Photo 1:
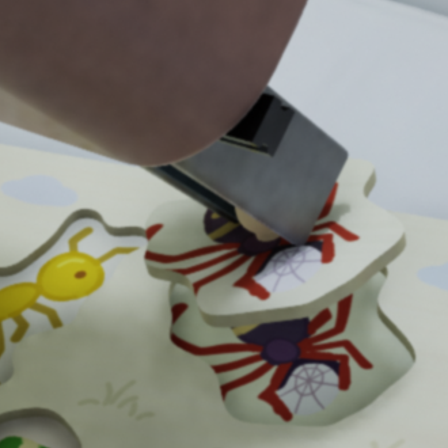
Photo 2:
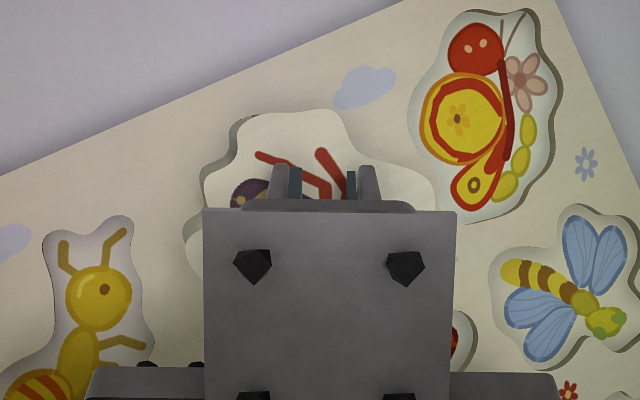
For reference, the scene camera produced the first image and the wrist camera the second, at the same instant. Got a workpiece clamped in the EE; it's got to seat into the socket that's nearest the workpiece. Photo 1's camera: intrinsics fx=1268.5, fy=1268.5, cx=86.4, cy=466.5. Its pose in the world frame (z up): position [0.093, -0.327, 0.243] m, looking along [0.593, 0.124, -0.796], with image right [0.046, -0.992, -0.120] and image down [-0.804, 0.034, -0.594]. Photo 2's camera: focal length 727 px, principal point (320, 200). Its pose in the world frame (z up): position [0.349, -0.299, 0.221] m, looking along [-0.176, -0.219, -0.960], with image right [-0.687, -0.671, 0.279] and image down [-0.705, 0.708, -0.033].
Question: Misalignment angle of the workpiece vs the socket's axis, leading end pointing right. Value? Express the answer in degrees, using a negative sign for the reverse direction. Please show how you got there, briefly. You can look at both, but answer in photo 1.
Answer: Leading end at (267, 241)
10 mm back along its center line: (258, 204)
If it were straight, that would be at (266, 208)
The difference has a component of 8.9 px left
At about 4.49 px/mm, that's 8.9 / 4.49 = 2.0 mm
Its back end leans asin(2.0 / 10) = 12° that way, so its leading end points right
So: 12

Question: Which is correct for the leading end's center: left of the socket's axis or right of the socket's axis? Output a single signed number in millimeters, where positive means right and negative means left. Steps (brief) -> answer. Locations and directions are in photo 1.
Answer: Leading end at (267, 241), socket at (286, 324)
Gap along the axis ≈ 29.6 mm
Pushed straight in, it lands at (268, 328)
Its miss has a component of 18.9 px left
Scale that way ≈ 4.06 px/mm
Offset = 18.9 / 4.06 = 4.7 mm
So: -4.7

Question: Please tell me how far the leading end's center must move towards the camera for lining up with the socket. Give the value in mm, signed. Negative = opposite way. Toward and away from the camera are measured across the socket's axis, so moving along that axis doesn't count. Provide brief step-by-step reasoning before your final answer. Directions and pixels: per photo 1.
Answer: Photo 1: leading end at (267, 241), socket at (286, 324)
Photo 2: leading end at (313, 230), socket at (294, 216)
Let g be the gap along the axis, d the offset away from photo 1's camera, and s the offset to the right in photo 1
s ≈ -4.6 mm
In photo 1 it looks 19.2 mm out along the axis: 0.68 g + 0.73 d + 0.01 s = 19.2
In photo 2 it looks 4.6 mm out along the axis: 0.25 g - 0.63 d + 0.74 s = 4.6
Solving: g = 29.4 mm, d = -1.0 mm
So: -1.0

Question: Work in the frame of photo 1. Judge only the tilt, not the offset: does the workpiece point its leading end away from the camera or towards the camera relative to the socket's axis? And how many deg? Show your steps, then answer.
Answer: Leading end at (267, 241)
10 mm back along its center line: (258, 204)
If it were straight, that would be at (266, 208)
The difference has a component of 5.6 px away from the camera
At about 3.04 px/mm, that's 5.6 / 3.04 = 1.8 mm
Its back end leans asin(1.8 / 10) = 10° that way, so its leading end points towards the camera
So: 10 degrees towards
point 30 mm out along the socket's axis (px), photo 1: (287, 235)
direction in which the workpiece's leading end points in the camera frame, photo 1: [0.29, 0.72, 0.63]
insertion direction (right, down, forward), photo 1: [0.12, 0.59, 0.80]
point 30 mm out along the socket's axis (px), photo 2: (322, 215)
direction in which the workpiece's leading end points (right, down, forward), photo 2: [-0.01, 0.03, 1.00]
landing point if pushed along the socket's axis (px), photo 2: (286, 230)
